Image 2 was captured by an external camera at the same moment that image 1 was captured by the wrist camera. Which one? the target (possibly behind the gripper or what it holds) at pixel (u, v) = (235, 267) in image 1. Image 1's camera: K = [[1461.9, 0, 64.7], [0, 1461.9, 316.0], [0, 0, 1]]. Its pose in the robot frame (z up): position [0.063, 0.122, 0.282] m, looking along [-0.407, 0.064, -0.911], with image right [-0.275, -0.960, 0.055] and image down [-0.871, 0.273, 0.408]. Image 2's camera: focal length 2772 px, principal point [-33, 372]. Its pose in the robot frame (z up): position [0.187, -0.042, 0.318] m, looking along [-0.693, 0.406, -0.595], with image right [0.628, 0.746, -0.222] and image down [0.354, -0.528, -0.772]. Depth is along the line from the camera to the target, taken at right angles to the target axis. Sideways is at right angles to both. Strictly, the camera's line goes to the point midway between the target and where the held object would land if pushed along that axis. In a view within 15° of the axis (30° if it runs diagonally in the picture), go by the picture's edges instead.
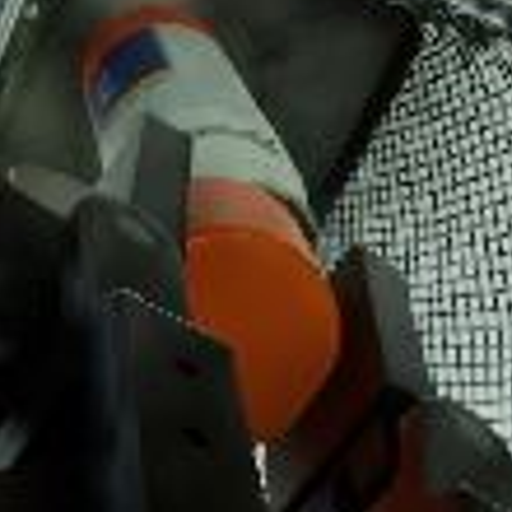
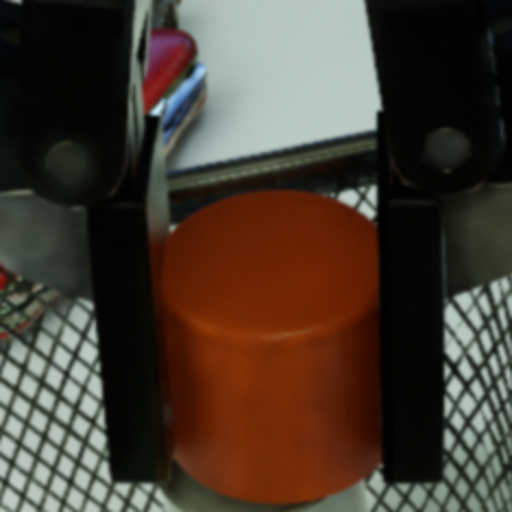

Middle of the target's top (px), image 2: [256, 456]
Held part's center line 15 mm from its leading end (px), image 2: [276, 328]
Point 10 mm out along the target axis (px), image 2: [242, 391]
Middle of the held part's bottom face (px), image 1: [204, 279]
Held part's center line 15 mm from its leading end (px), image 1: [214, 315]
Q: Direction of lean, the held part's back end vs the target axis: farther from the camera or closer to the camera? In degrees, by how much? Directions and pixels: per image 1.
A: 7° closer
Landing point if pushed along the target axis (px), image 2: [285, 438]
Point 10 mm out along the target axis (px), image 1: [248, 298]
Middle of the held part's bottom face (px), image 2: [282, 424]
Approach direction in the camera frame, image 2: [0.22, 0.77, 0.60]
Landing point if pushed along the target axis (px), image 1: [201, 272]
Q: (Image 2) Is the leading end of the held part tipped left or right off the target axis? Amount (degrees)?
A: 6° left
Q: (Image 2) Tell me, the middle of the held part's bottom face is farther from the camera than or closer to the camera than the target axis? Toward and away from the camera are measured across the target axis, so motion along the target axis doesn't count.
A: Farther
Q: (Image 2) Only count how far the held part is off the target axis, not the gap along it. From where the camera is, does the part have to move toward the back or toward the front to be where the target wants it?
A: front
